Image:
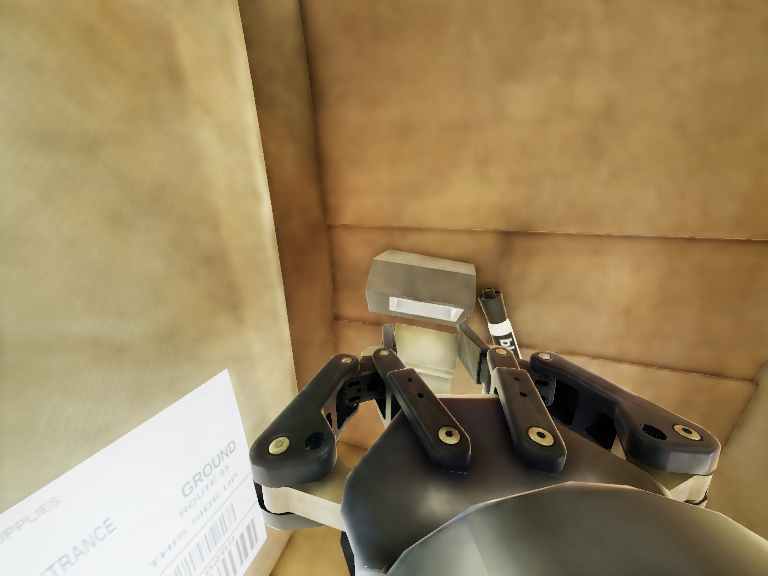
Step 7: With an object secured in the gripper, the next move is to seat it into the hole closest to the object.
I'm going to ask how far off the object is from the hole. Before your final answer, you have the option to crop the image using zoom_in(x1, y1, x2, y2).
zoom_in(350, 230, 500, 380)
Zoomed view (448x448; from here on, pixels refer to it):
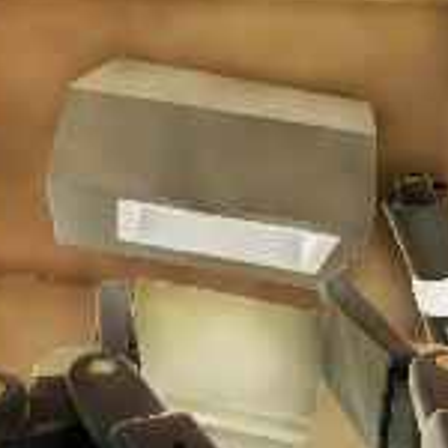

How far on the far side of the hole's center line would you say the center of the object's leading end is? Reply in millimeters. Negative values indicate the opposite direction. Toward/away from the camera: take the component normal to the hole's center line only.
-2

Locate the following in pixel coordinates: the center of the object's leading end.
(226, 306)

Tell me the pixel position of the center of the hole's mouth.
(221, 238)

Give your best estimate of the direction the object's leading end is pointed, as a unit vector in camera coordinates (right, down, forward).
[0.21, -0.86, 0.46]

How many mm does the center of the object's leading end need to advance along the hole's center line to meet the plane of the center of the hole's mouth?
18 mm

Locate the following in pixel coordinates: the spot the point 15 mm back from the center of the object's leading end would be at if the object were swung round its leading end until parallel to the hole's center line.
(218, 369)

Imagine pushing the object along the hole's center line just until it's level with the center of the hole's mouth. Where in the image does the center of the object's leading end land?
(235, 236)
